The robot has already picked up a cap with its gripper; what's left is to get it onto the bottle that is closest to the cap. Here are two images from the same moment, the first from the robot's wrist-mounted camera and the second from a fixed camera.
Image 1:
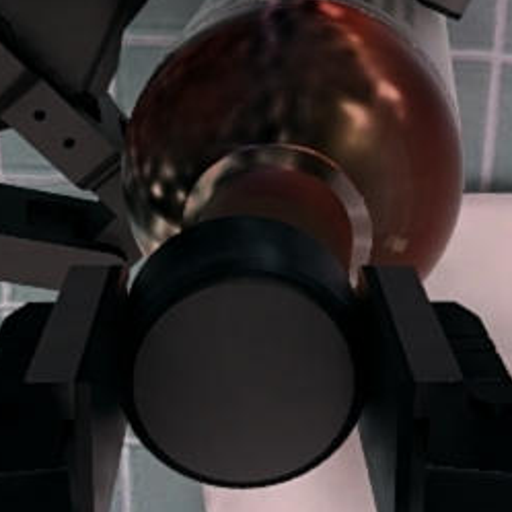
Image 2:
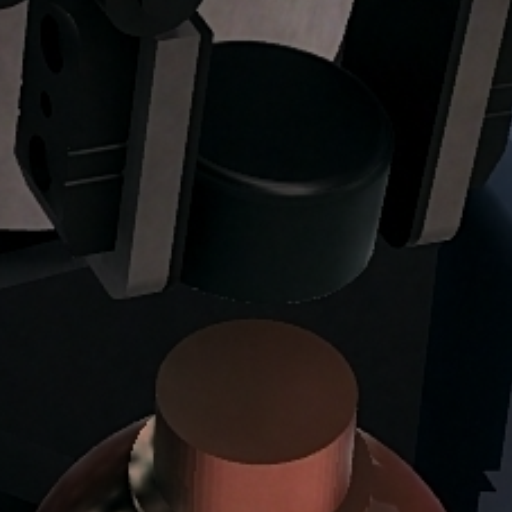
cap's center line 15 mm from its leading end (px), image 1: (243, 378)
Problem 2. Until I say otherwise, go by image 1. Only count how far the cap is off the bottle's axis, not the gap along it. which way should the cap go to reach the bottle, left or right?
right
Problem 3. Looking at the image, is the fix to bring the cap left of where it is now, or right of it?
The fix is to bring it right.
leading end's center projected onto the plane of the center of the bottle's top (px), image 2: (238, 370)
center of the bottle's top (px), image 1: (266, 273)
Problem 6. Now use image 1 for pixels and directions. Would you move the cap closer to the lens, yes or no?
No
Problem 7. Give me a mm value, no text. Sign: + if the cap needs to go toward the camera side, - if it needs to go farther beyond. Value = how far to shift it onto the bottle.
-3.8
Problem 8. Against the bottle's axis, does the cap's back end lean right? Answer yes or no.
yes
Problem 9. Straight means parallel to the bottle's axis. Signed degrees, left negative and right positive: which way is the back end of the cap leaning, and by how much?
+7°
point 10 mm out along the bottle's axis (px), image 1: (258, 302)
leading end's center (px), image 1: (241, 324)
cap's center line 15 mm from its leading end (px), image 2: (267, 121)
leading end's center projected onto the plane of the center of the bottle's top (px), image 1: (262, 249)
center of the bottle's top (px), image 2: (257, 390)
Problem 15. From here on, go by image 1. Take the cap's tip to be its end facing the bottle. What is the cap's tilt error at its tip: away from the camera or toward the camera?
The tip is off by 3° away from the camera.
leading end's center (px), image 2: (247, 222)
